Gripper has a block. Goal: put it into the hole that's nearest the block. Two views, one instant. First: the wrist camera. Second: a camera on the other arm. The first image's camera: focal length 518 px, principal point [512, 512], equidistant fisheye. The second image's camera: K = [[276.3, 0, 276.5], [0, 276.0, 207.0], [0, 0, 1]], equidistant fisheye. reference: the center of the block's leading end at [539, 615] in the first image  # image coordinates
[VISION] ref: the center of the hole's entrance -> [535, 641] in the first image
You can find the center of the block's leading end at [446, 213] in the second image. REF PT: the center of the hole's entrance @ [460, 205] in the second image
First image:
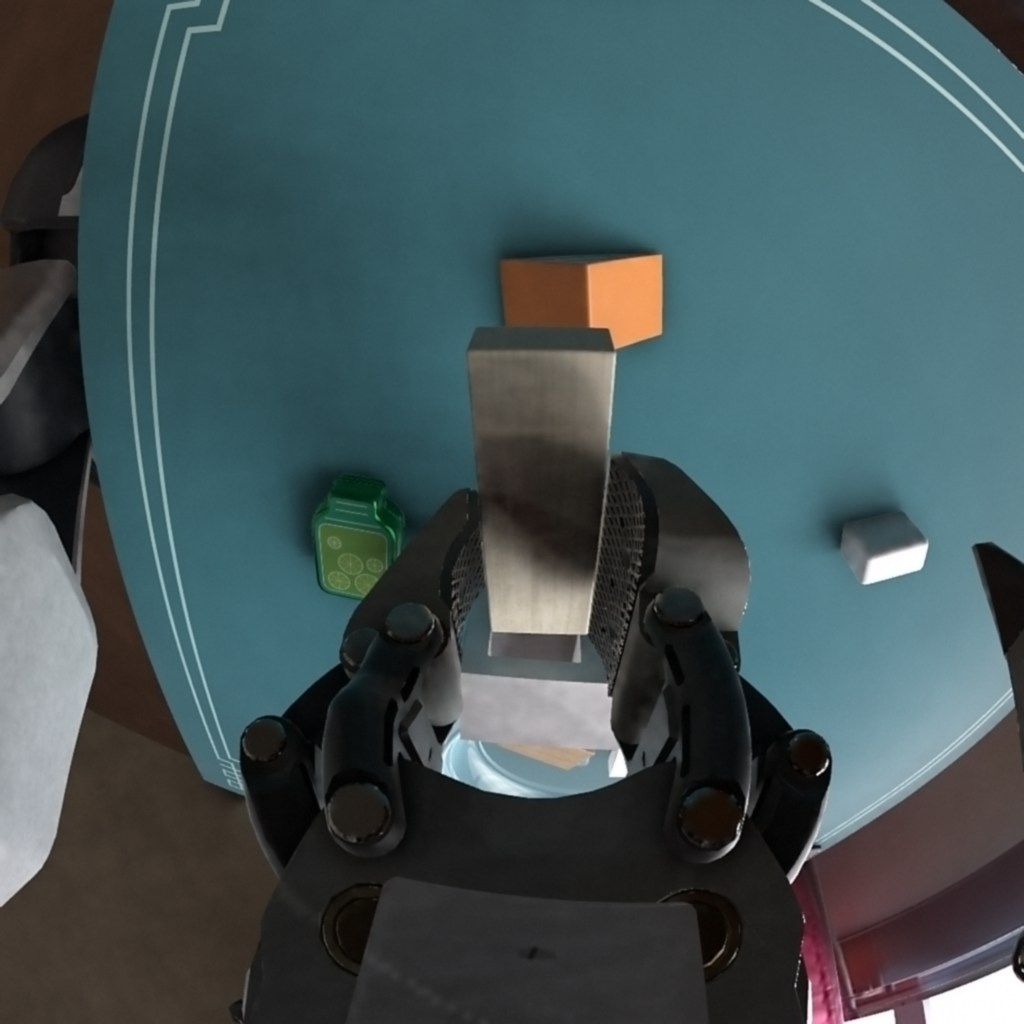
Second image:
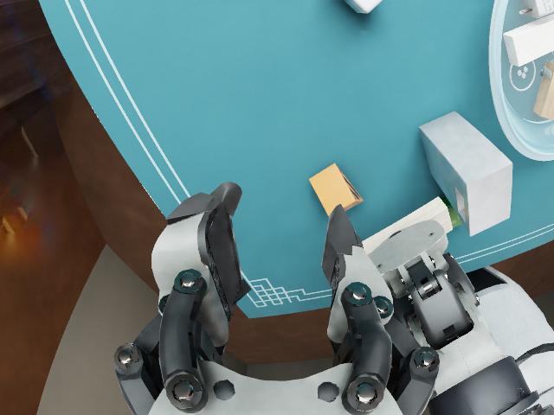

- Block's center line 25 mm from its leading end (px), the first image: [540, 560]
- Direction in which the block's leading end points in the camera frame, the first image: [0.03, 0.76, 0.64]
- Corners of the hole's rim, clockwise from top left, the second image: [454, 185], [463, 198], [465, 223], [458, 211]
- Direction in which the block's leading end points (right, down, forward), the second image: [0.81, -0.50, -0.32]
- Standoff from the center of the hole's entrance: 14.6 mm
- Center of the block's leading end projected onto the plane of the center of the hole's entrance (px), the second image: [461, 206]
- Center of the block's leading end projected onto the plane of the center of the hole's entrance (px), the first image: [535, 645]
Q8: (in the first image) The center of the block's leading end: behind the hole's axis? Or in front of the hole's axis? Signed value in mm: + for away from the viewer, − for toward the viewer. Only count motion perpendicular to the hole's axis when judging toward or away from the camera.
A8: -1.7
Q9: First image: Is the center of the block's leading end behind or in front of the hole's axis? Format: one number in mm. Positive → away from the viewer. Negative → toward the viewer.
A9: -1.7
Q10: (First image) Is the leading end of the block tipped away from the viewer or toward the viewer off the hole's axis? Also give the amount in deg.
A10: Away, 6.5°
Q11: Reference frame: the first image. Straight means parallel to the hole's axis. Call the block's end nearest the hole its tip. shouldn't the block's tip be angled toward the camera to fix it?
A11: yes
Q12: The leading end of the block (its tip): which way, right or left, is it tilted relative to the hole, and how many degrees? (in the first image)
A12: Right, 4.3°
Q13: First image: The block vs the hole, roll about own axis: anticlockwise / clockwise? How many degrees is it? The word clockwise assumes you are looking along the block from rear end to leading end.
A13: Clockwise, 0.3°
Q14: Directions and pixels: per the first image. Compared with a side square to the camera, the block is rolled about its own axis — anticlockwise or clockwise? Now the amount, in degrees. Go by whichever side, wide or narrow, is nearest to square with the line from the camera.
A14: Clockwise, 1.2°
